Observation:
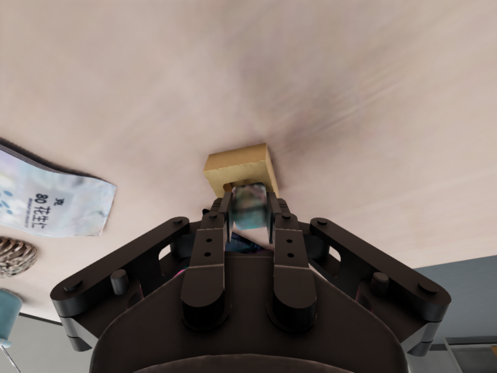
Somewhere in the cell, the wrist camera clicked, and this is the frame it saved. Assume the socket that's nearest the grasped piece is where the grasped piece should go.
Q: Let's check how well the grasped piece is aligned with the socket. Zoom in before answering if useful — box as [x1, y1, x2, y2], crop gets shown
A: [180, 130, 290, 240]
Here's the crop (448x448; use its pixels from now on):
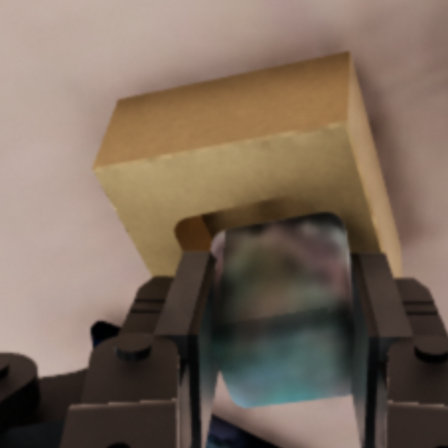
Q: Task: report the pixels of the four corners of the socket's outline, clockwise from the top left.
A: (164, 216), (305, 192), (341, 299), (214, 316)
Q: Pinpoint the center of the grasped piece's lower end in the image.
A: (286, 260)
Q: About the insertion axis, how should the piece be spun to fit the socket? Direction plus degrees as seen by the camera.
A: CCW 5°
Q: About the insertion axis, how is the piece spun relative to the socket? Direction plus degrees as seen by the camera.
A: CW 5°
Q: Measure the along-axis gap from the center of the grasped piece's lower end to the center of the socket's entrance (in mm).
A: 1 mm
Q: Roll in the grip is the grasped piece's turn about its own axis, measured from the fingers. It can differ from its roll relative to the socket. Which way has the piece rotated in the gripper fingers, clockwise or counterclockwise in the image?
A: Counterclockwise
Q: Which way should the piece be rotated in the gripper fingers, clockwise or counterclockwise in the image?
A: Clockwise
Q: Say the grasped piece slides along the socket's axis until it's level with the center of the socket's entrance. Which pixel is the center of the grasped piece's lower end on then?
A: (286, 255)
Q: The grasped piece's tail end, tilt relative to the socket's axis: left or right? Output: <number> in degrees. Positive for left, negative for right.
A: -4
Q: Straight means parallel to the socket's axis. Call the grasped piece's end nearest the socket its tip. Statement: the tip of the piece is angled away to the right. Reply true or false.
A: false
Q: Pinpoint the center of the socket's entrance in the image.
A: (256, 259)
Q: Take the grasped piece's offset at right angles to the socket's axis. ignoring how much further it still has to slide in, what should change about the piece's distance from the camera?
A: make it farther
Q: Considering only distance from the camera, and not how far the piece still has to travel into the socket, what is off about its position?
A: It is too close to the camera
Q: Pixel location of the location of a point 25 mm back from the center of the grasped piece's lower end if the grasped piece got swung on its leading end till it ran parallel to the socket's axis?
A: (276, 362)
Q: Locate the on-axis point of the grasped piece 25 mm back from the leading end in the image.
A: (285, 365)
